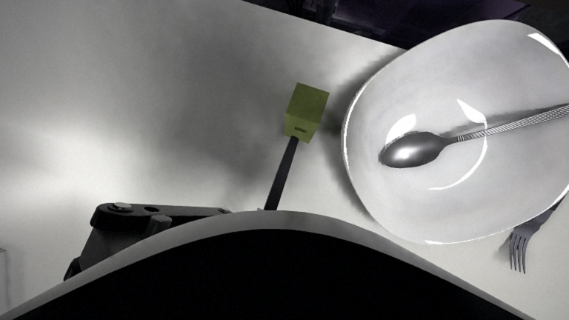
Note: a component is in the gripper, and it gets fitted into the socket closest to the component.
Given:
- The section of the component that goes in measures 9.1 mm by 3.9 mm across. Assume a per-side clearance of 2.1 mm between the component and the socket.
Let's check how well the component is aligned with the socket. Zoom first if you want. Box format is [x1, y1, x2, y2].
[260, 90, 360, 190]
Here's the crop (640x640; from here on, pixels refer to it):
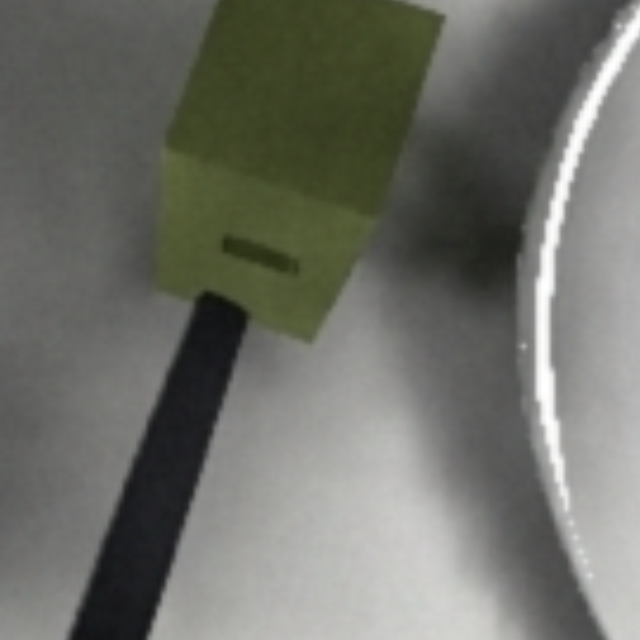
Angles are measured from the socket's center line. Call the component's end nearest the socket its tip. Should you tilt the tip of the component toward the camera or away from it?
toward
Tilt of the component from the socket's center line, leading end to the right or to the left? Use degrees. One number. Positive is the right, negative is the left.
0
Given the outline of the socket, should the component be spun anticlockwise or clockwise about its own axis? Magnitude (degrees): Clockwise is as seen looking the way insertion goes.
Unclear from this view: probably between 8 degrees clockwise and 30 degrees anticlockwise. A closer look or another angle would help.
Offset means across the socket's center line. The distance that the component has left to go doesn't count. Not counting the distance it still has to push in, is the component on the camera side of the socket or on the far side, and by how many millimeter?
On the camera side, 5.6 mm.
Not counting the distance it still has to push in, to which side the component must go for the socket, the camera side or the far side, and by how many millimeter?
To the far side, 5.6 mm.
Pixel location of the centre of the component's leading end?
(226,299)
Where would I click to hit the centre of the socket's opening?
(260,255)
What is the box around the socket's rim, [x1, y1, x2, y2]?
[220, 235, 301, 275]
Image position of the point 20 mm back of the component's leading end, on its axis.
(185,416)
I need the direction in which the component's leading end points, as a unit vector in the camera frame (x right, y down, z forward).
[0.32, -0.90, 0.30]
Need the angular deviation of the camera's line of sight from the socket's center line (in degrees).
67
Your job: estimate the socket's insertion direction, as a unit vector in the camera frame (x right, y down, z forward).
[0.33, -0.92, 0.21]
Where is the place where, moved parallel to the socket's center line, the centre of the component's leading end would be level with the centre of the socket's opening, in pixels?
(248,235)
